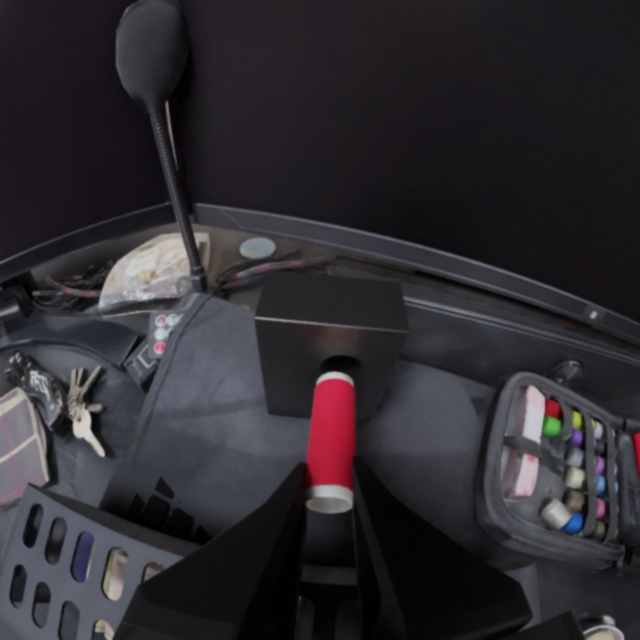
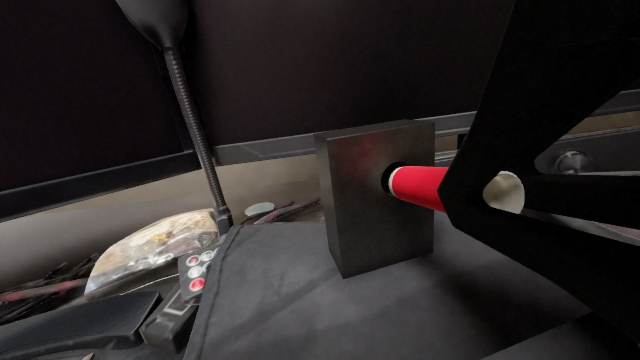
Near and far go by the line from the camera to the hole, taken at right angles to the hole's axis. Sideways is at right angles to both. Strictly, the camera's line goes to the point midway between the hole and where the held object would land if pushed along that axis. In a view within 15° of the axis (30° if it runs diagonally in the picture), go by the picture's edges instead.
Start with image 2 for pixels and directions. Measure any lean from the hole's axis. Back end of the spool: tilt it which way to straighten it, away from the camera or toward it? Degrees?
Away from the camera, 7°

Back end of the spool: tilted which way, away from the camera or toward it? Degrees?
Toward the camera, 7°

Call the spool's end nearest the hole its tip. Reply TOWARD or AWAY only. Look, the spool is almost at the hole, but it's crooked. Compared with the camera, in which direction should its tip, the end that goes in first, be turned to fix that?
TOWARD

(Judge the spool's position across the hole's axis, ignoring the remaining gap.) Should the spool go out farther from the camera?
Yes

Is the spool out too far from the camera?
No

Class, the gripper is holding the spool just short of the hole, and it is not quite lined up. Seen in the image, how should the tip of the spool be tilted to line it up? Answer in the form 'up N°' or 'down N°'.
up 9°

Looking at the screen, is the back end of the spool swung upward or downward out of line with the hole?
upward

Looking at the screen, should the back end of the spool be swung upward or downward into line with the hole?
downward
